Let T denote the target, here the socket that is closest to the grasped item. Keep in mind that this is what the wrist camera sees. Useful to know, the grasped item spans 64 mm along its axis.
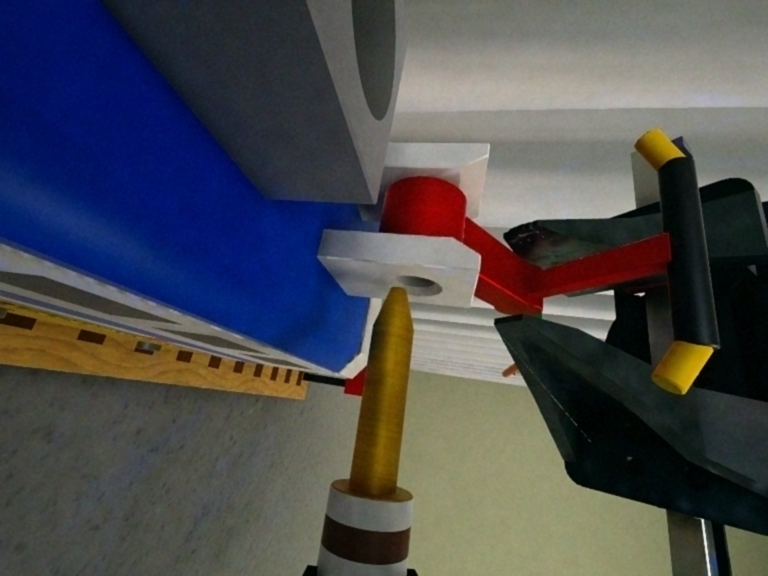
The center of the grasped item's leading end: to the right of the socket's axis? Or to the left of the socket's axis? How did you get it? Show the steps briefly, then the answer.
Leading end at (398, 289), socket at (414, 285)
Gap along the axis ≈ 1.4 mm
Pushed straight in, it lands at (399, 282)
Its miss has a component of 15.0 px to the left
Scale that way ≈ 4.95 px/mm
Offset = 15.0 / 4.95 = 3.0 mm
=> left

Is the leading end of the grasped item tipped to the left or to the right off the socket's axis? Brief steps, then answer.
Leading end at (398, 289)
30 mm back along its center line: (376, 452)
If it were straight, that would be at (369, 450)
The difference has a component of 7.7 px to the right
At about 5.79 px/mm, that's 7.7 / 5.79 = 1.3 mm
Its tail end leans asin(1.3 / 30) = 2° that way, so its leading end points to the left
=> left
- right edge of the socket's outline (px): (439, 290)
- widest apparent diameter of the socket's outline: 50 px
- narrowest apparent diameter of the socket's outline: 17 px
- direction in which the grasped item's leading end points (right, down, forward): [0.14, -0.93, 0.33]
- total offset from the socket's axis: 3.0 mm
